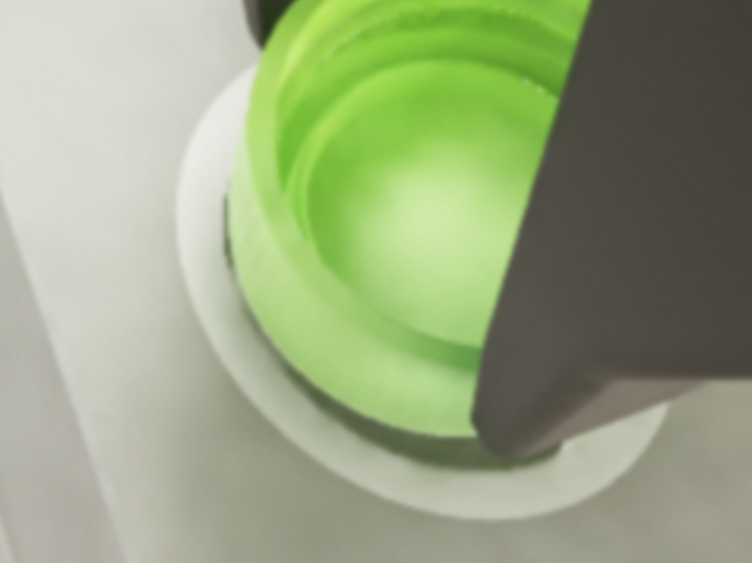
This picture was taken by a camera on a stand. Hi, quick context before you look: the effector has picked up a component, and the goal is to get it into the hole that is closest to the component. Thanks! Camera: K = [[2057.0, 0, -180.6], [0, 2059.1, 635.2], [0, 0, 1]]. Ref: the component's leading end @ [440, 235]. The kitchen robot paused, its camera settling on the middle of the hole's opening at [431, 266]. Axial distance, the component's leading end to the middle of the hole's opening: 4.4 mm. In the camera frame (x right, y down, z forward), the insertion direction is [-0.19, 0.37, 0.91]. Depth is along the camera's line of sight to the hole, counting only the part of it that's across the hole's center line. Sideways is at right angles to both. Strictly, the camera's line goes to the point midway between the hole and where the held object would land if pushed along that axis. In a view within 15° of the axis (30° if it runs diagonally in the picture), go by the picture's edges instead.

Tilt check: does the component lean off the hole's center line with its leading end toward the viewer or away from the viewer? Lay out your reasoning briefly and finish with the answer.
Leading end at [440, 235]
10 mm back along its center line: [479, 163]
If it were straight, that would be at [513, 150]
The difference has a component of 27.0 px toward the viewer
At about 11.85 px/mm, that's 27.0 / 11.85 = 2.3 mm
Its tail end leans asin(2.3 / 10) = 13° that way, so its leading end points away from the viewer
So: Away
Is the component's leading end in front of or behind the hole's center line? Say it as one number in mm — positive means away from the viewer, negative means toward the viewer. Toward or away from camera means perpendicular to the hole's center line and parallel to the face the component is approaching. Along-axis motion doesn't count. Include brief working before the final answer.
Leading end at [440, 235], hole at [431, 266]
Gap along the axis ≈ 4.4 mm
Pushed straight in, it lands at [411, 270]
Its miss has a component of 16.0 px toward the viewer
Scale that way ≈ 11.11 px/mm
Offset = 16.0 / 11.11 = 1.4 mm
So: -1.4
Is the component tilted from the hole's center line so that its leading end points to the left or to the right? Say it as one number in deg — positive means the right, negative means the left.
+6
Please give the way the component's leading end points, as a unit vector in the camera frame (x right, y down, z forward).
[0.04, 0.28, 0.96]
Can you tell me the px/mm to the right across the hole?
14.2
